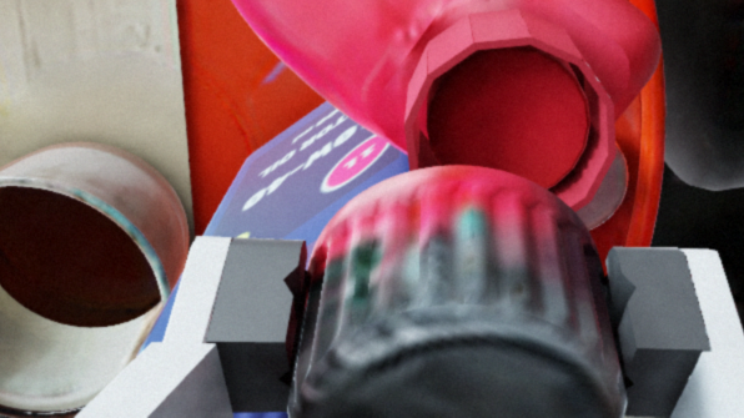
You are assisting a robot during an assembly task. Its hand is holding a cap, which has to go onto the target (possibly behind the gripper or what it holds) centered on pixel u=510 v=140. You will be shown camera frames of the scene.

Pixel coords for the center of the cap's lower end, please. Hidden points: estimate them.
(455, 290)
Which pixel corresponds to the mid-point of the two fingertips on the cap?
(457, 260)
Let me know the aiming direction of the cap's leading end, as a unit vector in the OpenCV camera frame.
[-0.03, -0.42, 0.90]
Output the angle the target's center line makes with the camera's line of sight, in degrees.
22
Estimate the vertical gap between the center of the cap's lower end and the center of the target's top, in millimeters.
27.1
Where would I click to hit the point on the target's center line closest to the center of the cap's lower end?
(527, 209)
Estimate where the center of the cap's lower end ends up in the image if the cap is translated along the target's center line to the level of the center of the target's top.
(451, 208)
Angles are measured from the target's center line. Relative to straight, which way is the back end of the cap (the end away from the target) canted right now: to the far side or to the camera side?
Far side
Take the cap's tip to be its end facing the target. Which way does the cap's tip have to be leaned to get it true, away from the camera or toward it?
Away
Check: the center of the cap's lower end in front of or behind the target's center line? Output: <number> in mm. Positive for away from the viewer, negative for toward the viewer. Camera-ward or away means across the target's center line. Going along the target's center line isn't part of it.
11.7
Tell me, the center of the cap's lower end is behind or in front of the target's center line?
Behind
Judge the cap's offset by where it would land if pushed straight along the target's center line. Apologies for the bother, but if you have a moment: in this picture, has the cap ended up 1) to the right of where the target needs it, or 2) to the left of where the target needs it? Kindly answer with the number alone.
2
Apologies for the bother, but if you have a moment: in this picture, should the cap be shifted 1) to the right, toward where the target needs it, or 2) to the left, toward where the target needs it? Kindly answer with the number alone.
1
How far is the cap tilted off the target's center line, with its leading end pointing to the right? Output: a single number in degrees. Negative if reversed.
2
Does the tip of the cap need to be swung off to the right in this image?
No.
